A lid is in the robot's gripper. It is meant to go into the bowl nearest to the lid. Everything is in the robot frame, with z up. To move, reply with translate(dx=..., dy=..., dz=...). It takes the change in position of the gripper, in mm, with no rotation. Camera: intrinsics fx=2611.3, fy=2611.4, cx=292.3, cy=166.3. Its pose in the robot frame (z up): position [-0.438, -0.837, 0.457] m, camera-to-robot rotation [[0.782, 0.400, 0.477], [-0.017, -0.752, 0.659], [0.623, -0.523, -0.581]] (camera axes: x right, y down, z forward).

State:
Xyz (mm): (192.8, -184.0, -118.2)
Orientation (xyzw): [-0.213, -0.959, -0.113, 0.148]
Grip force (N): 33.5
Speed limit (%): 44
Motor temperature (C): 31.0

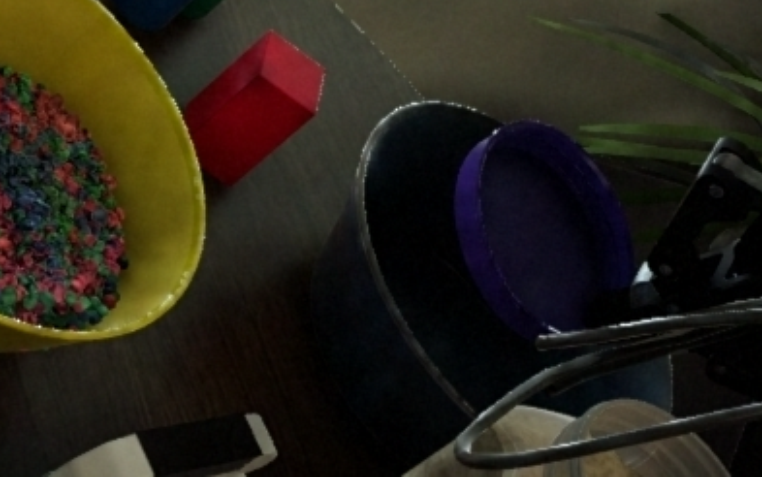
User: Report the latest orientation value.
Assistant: [-0.213, -0.959, -0.113, 0.148]

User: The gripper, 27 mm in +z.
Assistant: translate(dx=0.0, dy=0.0, dz=27.0)
